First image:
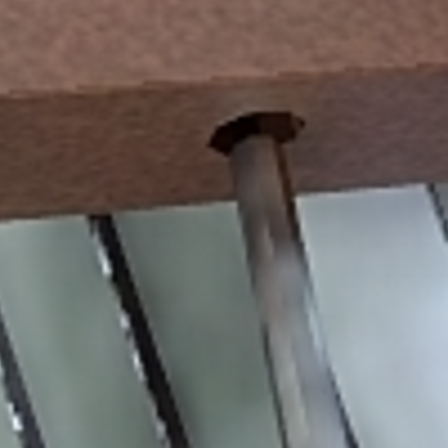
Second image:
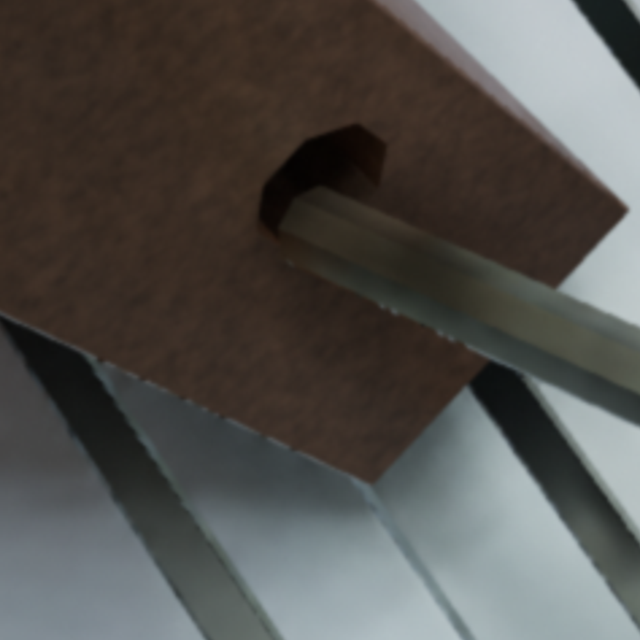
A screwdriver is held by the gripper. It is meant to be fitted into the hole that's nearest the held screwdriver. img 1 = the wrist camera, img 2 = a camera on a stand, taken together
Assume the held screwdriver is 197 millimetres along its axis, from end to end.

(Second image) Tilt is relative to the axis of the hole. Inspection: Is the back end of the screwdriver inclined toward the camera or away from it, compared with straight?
The back end is inclined 9° toward the camera.
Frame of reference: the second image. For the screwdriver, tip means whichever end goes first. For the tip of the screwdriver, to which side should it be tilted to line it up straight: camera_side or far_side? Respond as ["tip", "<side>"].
["tip", "camera_side"]
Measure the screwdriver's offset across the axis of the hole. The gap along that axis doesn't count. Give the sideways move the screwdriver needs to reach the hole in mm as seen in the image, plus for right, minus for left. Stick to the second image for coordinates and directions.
+2.4 mm
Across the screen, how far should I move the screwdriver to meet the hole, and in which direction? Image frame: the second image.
2.4 mm to the right
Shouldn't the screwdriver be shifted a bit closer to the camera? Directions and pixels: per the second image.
Yes
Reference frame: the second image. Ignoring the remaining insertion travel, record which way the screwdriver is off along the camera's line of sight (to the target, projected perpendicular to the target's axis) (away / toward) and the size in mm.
Away, 0.6 mm
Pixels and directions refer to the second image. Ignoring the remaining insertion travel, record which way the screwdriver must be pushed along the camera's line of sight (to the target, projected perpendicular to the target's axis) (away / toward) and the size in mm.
Toward, 0.6 mm
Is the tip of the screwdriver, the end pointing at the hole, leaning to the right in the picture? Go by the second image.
No
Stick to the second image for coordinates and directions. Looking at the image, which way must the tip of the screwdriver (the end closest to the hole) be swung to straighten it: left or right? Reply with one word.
right
